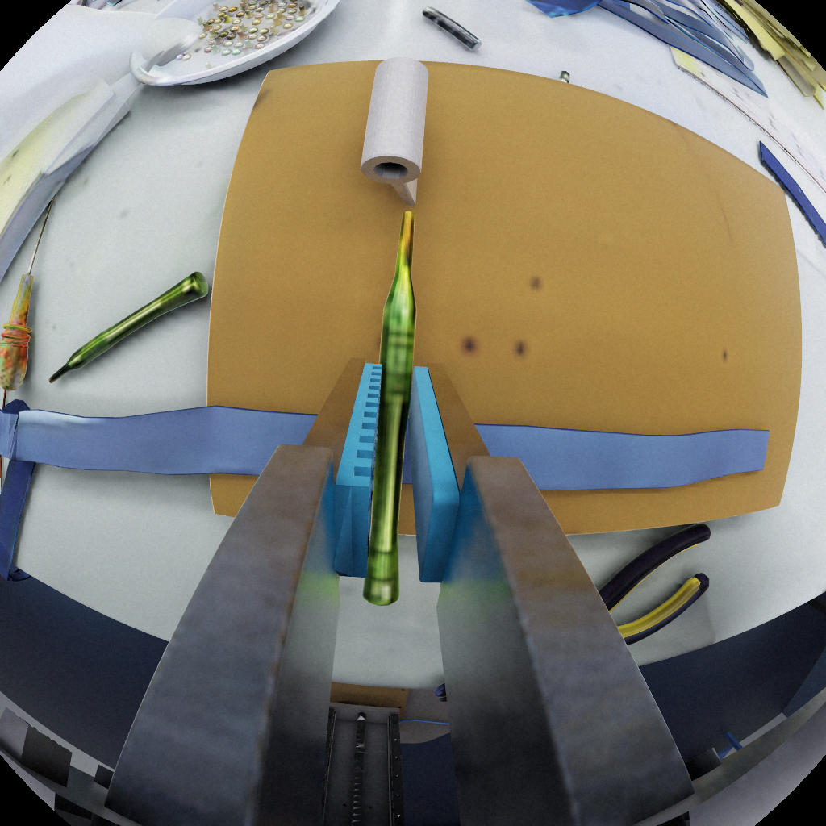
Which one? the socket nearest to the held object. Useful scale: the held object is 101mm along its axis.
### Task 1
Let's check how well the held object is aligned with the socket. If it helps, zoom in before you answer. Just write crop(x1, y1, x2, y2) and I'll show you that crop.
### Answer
crop(330, 130, 540, 340)
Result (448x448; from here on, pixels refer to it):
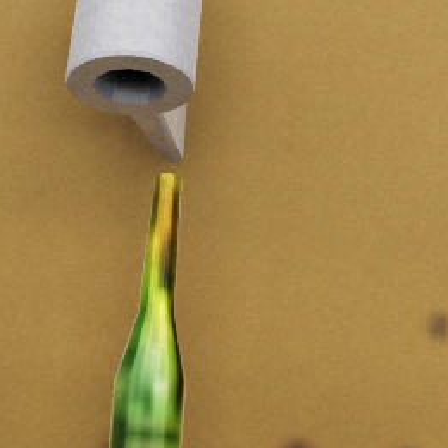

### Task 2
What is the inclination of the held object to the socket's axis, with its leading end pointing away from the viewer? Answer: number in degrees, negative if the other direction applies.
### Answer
1
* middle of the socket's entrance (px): (129, 87)
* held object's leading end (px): (168, 179)
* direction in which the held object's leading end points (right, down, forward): [0.08, -0.99, -0.11]

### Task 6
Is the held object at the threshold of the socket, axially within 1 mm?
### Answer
no
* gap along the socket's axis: 1.28 cm
